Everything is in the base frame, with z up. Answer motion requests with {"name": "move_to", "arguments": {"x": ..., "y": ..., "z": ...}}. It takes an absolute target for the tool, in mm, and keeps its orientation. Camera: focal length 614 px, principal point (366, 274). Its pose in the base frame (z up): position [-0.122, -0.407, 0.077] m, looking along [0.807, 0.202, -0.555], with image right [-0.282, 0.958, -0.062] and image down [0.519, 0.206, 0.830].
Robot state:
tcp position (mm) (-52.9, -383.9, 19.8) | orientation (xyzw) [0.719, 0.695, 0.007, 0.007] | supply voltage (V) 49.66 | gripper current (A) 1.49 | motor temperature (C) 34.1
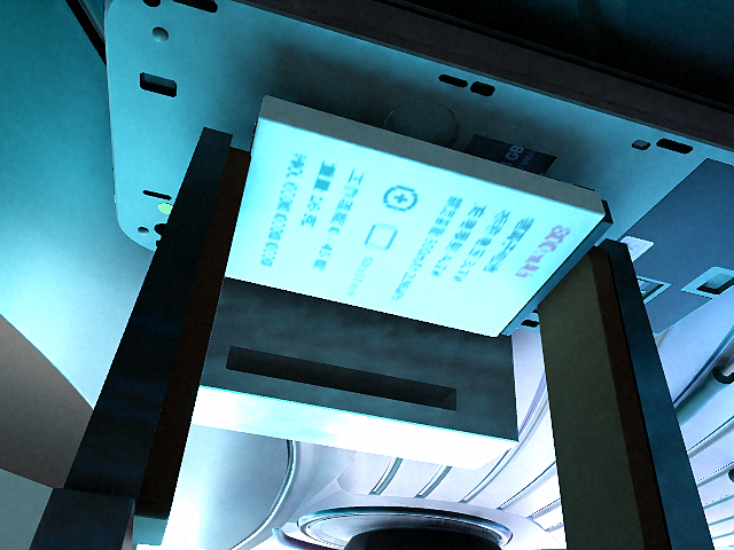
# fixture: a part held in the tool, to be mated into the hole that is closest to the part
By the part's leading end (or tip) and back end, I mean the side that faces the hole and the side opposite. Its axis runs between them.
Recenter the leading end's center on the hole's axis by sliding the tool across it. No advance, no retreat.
{"name": "move_to", "arguments": {"x": -52.9, "y": -379.3, "z": 19.6}}
